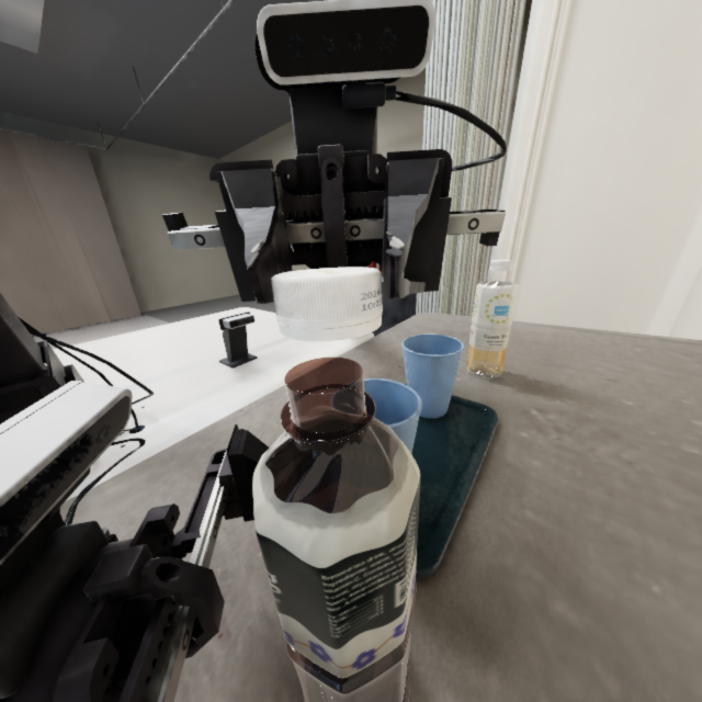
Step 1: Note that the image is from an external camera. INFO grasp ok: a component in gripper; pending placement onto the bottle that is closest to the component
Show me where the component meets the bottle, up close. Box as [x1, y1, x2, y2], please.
[250, 220, 430, 400]
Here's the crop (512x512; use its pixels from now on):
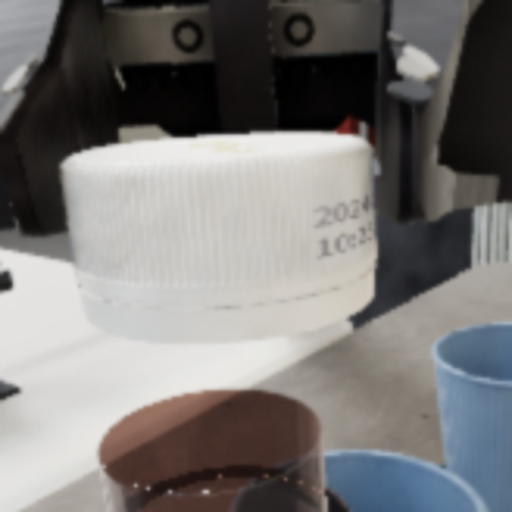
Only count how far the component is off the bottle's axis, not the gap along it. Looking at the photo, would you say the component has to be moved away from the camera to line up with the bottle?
No
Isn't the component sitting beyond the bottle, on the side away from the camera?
Yes
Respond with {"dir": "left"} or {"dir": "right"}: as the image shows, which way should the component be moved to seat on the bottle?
{"dir": "left"}
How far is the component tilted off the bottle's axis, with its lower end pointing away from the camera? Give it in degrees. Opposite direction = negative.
0
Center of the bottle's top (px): (210, 432)
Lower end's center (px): (230, 296)
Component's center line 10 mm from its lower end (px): (222, 199)
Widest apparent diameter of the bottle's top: 228 px
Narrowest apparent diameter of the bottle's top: 102 px
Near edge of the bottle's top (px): (213, 491)
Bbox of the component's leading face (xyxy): [83, 261, 373, 345]
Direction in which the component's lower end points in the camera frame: [0.05, 0.93, 0.37]
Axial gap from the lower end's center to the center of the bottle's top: 14.6 mm
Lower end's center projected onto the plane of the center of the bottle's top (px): (241, 422)
